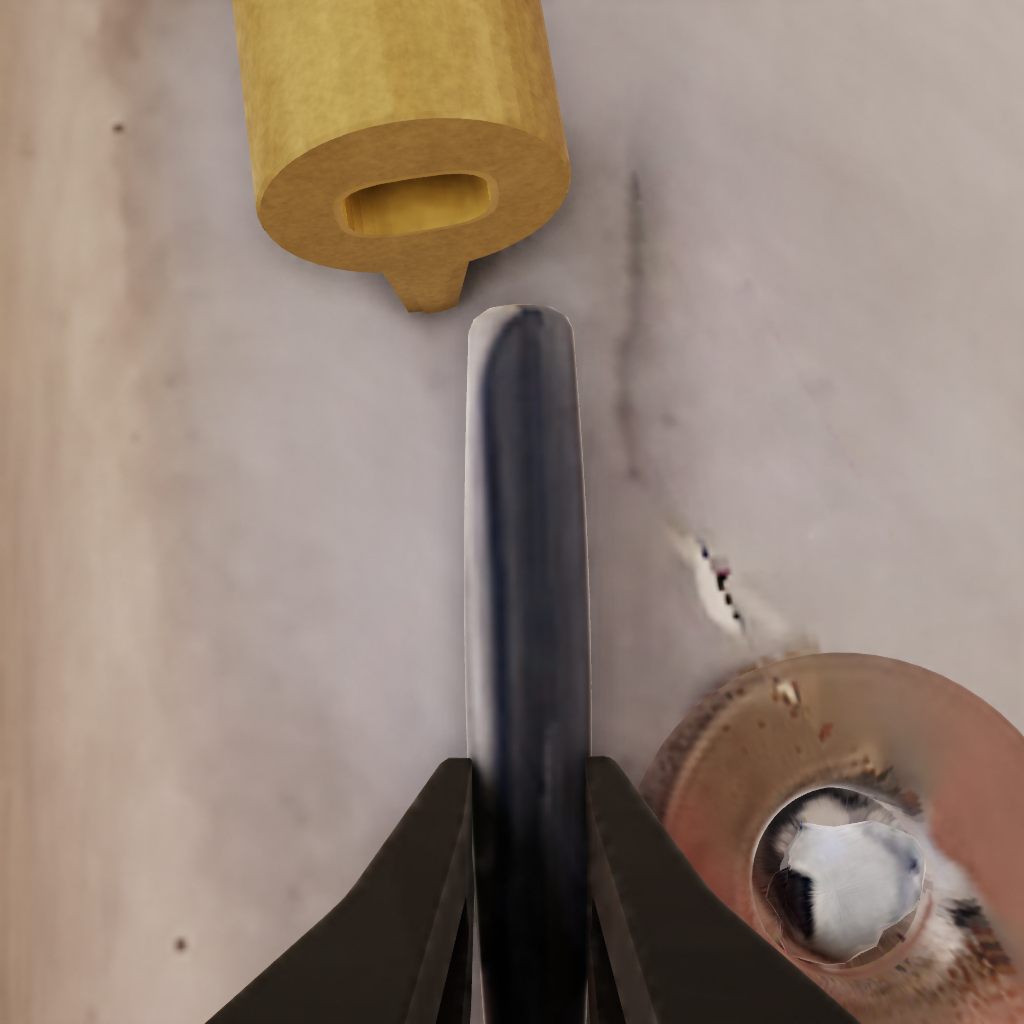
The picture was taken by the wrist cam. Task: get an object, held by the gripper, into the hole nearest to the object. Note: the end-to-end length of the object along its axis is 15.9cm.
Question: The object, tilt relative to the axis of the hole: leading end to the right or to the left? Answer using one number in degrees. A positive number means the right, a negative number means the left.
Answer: 8
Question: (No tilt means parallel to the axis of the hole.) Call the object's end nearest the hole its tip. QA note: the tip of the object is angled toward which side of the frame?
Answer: Right
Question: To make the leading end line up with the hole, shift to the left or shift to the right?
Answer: Left
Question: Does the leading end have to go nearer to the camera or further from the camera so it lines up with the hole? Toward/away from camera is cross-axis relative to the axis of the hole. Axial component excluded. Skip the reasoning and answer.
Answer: Nearer
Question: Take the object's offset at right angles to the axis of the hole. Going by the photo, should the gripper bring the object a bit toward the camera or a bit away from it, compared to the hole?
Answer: A bit toward the camera, 2.1 mm.
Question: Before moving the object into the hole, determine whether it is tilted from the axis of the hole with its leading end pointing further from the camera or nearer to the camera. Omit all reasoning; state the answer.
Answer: Nearer
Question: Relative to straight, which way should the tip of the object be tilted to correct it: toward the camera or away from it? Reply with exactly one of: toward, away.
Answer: away
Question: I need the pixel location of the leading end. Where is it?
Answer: (520, 307)
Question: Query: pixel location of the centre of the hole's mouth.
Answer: (417, 205)
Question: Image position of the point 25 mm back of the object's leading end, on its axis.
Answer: (524, 517)
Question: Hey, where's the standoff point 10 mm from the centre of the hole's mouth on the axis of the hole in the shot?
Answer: (428, 284)
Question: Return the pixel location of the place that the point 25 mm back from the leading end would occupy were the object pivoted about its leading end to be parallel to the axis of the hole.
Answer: (554, 513)
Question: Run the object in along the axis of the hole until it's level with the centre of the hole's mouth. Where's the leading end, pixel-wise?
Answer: (503, 200)
